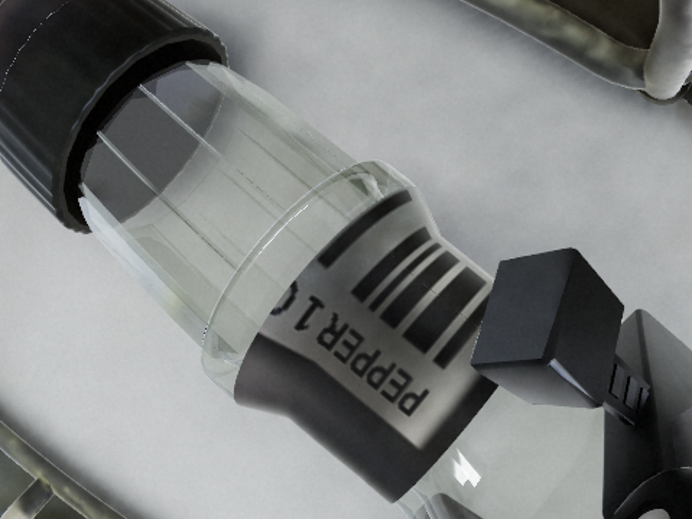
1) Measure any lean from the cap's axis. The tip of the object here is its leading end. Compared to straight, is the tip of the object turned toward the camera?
No

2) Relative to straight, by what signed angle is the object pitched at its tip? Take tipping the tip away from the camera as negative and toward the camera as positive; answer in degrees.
-8°

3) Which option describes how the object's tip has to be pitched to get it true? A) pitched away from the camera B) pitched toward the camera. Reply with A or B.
B
